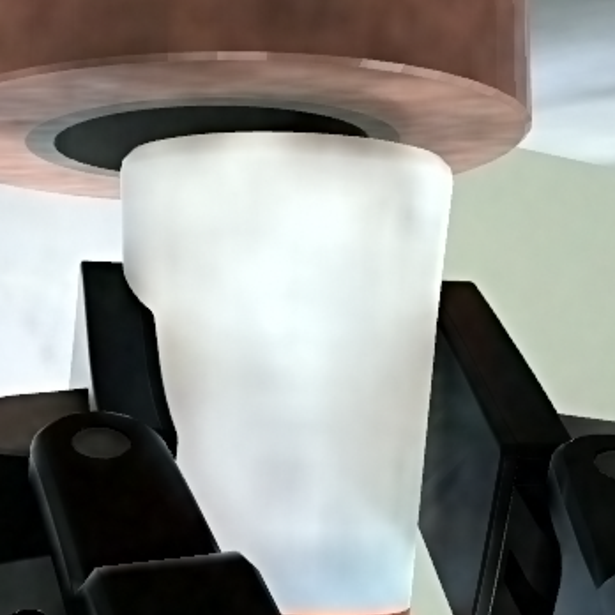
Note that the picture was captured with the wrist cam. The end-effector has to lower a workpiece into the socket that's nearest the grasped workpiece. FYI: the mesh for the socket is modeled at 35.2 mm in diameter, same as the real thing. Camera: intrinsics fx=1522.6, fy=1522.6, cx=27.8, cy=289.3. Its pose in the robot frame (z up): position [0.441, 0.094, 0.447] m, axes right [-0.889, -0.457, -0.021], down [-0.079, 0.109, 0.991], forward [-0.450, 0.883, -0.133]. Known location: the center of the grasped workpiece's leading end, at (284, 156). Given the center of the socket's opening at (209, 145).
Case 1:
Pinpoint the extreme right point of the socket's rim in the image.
(369, 143)
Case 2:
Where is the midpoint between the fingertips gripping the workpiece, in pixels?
(259, 349)
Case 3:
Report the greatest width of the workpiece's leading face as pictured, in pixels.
327 px
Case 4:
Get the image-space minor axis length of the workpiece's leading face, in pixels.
51 px
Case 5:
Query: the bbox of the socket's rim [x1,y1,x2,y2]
[54, 105, 369, 177]
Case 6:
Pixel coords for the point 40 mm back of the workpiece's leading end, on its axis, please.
(268, 536)
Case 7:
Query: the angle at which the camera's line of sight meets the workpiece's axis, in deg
81 degrees
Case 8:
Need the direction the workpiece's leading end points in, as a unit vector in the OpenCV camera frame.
[0.05, -1.00, 0.06]
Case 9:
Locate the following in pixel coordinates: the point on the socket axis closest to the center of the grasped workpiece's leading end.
(209, 174)
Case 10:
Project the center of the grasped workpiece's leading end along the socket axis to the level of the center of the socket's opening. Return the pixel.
(284, 124)
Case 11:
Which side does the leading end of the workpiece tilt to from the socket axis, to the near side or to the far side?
near side
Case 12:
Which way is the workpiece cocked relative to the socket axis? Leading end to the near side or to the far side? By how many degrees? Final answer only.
near side, 4 degrees
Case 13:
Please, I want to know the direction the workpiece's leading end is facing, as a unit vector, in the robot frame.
[0.01, -0.08, -1.00]
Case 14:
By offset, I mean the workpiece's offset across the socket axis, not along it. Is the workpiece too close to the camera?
Yes.
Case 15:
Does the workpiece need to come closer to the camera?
No.
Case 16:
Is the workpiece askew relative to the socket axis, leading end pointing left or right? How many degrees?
right, 2 degrees
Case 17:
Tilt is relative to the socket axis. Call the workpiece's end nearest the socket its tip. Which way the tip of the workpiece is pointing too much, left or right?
It points too much to the right.
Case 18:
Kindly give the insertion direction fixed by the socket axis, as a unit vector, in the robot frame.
[0.00, 0.00, -1.00]
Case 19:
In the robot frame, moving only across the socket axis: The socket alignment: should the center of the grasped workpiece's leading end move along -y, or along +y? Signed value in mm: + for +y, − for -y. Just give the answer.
+12
